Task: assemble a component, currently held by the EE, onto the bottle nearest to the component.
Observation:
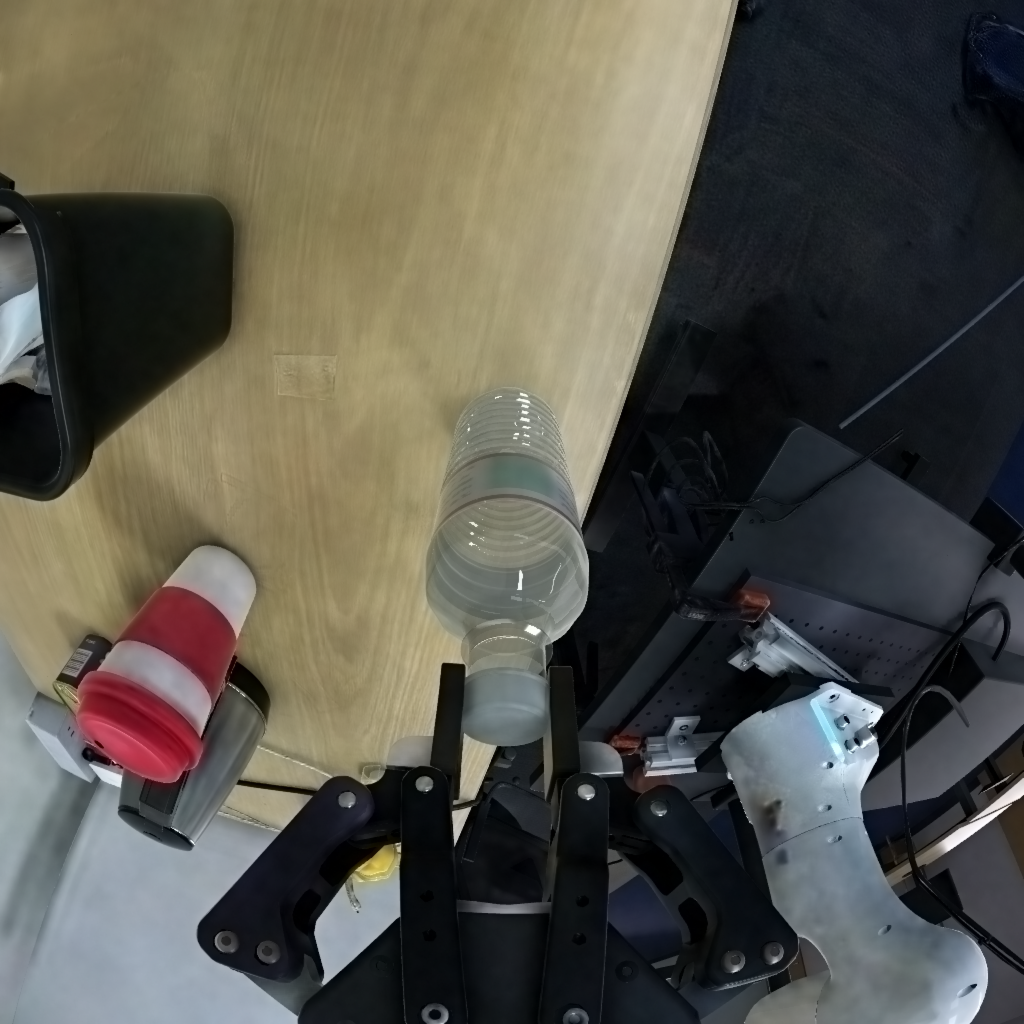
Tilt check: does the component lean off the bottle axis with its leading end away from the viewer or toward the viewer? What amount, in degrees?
4° toward
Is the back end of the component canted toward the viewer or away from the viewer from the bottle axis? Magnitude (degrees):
4° away
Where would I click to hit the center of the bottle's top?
[506, 661]
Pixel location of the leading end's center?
[505, 693]
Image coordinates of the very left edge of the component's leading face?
[457, 692]
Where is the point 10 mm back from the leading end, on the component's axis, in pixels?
[504, 721]
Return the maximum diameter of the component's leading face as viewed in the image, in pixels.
95
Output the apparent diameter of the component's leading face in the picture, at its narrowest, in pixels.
50
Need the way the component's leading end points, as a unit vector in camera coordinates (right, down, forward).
[0.01, -0.61, 0.79]
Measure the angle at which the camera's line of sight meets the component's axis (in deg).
58
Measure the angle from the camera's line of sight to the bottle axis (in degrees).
50
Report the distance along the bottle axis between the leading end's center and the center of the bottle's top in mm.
13.4 mm
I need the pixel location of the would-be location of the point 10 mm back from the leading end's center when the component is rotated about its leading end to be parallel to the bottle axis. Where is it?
[505, 720]
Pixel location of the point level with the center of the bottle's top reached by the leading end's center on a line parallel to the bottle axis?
[505, 660]
